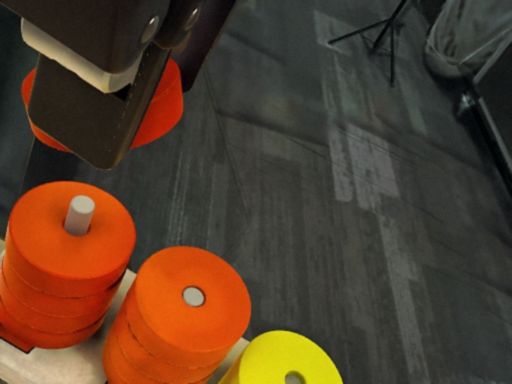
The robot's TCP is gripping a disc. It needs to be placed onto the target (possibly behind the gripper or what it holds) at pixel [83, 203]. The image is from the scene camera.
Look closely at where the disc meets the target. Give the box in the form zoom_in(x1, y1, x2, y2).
zoom_in(20, 0, 240, 220)
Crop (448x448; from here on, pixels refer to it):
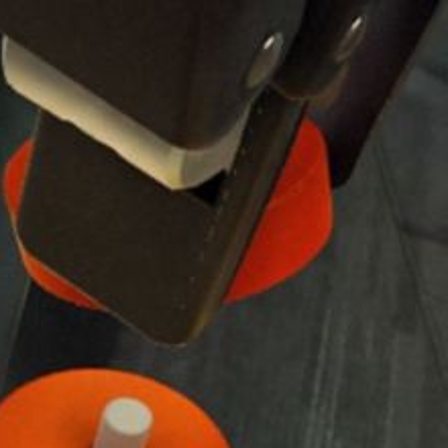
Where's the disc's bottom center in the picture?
(181,231)
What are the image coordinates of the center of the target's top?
(129,414)
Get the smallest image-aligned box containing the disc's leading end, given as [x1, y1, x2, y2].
[23, 162, 333, 315]
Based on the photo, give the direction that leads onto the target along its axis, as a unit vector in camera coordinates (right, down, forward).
[-0.39, 0.65, 0.65]
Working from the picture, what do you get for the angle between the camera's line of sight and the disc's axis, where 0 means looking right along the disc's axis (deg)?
61°
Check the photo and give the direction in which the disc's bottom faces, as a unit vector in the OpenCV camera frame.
[0.01, 0.79, 0.61]
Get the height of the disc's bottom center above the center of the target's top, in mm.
34.9 mm
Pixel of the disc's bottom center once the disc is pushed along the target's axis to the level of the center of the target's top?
(124,413)
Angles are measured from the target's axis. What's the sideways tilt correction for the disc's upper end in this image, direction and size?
Right, 24°
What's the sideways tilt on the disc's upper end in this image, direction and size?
Left, 24°
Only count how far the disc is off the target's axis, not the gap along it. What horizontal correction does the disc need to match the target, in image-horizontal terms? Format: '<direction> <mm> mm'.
right 0.6 mm
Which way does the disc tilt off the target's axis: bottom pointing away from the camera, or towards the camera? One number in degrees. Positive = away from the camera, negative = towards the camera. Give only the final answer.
-8
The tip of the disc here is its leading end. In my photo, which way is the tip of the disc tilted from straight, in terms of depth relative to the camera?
Toward the camera
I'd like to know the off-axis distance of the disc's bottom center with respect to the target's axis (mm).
0.6 mm
